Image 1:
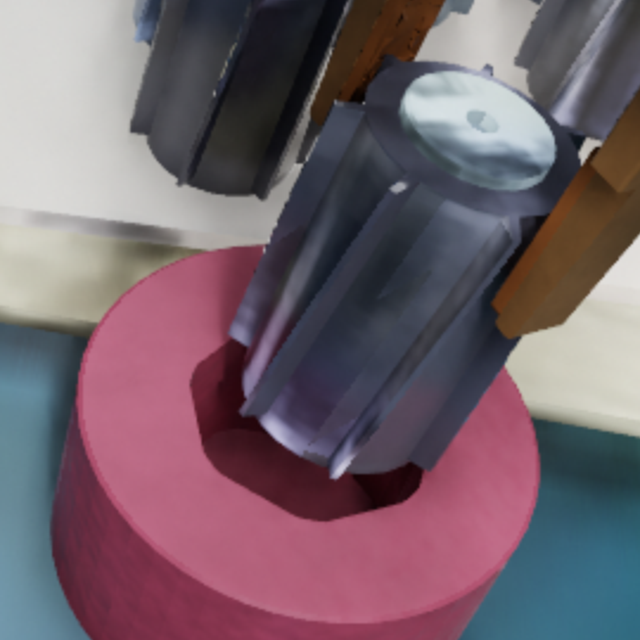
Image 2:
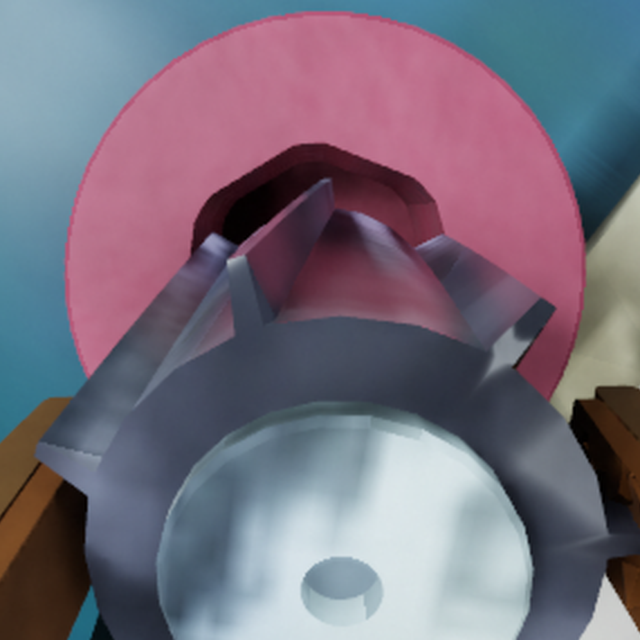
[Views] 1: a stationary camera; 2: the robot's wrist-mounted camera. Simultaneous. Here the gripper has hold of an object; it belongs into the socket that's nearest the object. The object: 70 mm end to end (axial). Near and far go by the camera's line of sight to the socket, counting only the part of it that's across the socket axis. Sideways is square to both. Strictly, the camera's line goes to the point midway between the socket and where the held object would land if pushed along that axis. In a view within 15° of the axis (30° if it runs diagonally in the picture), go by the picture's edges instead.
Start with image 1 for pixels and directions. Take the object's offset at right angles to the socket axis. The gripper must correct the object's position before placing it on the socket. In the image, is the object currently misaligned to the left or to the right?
To the right
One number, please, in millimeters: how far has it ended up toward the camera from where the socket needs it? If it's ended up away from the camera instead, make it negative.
-4.9 mm
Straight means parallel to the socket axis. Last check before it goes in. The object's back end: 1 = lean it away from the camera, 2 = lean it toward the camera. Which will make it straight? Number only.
2
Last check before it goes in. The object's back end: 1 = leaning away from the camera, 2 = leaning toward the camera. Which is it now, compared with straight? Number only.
1
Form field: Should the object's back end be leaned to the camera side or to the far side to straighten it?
The back end should be leaned 6° to the camera side.
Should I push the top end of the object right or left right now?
Left
